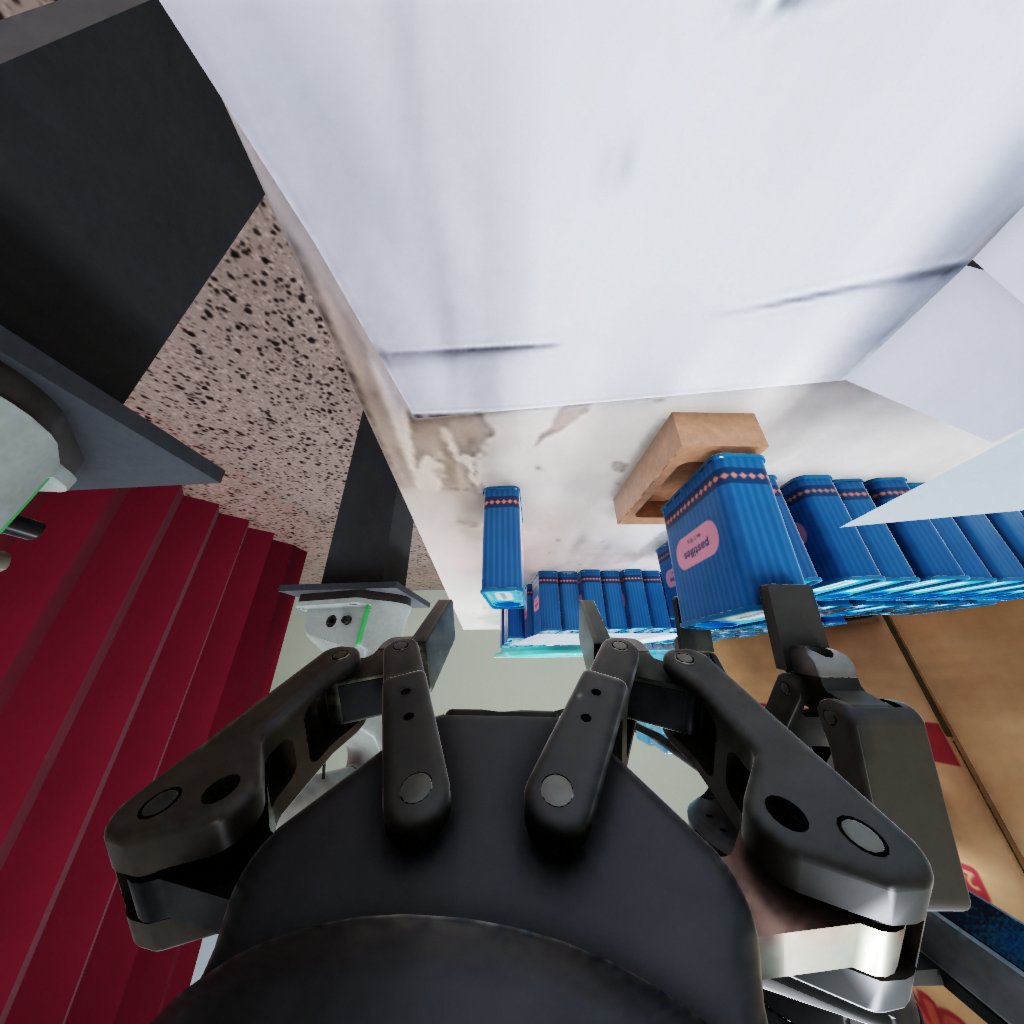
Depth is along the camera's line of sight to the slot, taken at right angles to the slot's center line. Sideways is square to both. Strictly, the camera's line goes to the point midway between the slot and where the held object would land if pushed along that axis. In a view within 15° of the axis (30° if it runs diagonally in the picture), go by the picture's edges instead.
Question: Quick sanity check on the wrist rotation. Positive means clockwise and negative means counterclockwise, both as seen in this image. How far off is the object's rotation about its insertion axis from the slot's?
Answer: -2°
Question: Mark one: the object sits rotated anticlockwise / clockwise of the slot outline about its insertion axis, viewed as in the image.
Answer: anticlockwise
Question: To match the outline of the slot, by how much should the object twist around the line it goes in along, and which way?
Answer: Clockwise, 2°.
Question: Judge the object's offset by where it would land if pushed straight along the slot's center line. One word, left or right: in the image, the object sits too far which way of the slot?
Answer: right
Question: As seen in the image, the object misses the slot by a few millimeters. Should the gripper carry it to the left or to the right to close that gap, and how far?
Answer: To the left, 18.5 mm
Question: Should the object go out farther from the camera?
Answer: Yes
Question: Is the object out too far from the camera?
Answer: No
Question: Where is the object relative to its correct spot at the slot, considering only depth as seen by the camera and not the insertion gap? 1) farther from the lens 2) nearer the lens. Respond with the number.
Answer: 2
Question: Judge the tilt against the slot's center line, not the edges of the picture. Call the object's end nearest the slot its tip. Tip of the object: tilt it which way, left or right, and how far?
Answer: 3° to the left
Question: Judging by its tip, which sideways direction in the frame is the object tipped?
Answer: Right
